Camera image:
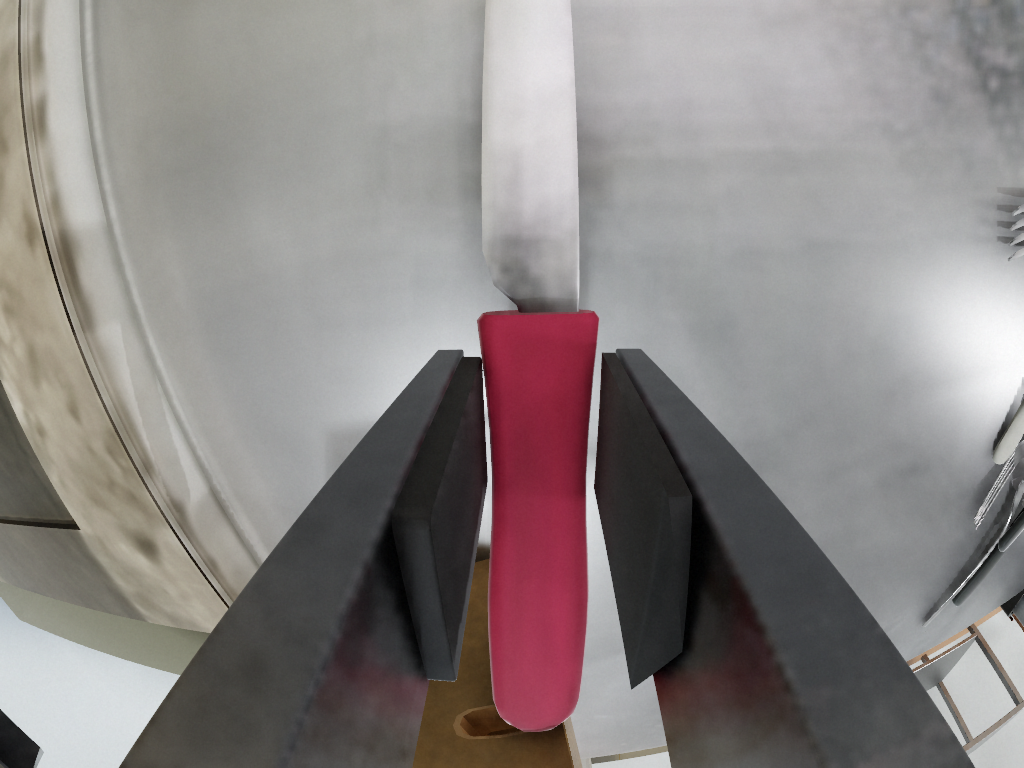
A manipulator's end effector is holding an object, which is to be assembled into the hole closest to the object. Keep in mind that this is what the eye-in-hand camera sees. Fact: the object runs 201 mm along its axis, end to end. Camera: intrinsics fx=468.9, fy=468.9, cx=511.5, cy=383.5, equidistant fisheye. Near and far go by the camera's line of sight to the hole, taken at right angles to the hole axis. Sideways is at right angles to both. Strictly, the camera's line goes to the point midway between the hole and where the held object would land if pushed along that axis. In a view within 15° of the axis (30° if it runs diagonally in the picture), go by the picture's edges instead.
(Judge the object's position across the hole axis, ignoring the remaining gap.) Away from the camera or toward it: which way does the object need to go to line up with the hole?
away

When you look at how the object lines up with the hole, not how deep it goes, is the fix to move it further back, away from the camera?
Yes

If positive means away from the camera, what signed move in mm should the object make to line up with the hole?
+9.0 mm

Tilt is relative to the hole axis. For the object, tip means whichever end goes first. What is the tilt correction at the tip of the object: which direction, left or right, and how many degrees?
Right, 17°

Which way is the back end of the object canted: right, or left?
It's canted right.

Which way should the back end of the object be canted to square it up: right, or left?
It should be canted left.

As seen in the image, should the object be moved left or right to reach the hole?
Left
